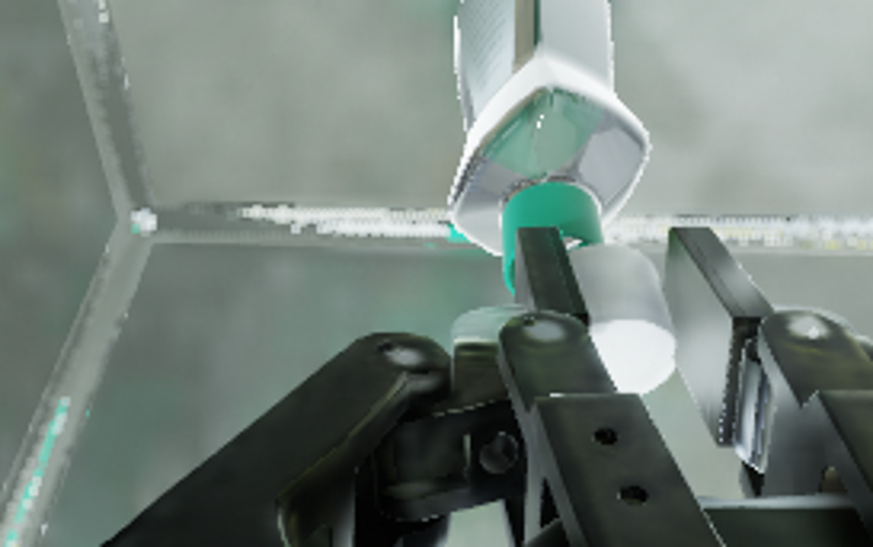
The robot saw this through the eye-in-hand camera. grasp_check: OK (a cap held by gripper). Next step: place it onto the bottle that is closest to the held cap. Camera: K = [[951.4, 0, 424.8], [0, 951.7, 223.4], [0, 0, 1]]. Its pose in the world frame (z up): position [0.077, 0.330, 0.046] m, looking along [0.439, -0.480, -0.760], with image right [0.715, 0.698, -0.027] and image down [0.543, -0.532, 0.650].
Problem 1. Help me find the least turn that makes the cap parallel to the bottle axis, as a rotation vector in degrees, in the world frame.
[2, -5, 0]
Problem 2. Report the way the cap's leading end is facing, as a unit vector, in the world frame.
[-0.09, -0.03, -1.00]
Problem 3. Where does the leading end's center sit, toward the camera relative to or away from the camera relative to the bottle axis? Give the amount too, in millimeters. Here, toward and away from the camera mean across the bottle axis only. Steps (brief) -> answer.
Leading end at x=594, y=288, bottle at x=556, y=272
Gap along the axis ≈ 6.3 mm
Pushed straight on, it lands at x=591, y=265
Its miss has a component of 3.0 px toward the camera
Scale that way ≈ 3.77 px/mm
Offset = 3.0 / 3.77 = 0.8 mm
So: toward, 0.8 mm
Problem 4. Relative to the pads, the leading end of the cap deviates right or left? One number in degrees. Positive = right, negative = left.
-2
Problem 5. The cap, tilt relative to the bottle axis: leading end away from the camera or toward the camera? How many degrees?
toward, 3 deg
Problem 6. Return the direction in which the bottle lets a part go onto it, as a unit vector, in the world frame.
[0.00, 0.00, -1.00]
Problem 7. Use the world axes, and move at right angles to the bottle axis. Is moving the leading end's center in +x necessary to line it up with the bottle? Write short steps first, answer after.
Move right ≈ -6.8 mm, along [0.57, 0.82, 0.00]
Move away from the camera ≈ 0.8 mm, along [0.82, -0.57, 0.00]
x: -6.8 × 0.57 + 0.8 × 0.82 = -3.2 mm
So: no
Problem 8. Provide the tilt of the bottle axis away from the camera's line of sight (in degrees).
44 deg
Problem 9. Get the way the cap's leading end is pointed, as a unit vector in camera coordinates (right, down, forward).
[-0.06, -0.68, 0.73]
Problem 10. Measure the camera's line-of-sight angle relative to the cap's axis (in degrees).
48 deg
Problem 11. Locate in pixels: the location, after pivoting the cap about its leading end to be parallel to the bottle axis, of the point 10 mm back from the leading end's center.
x=600, y=327
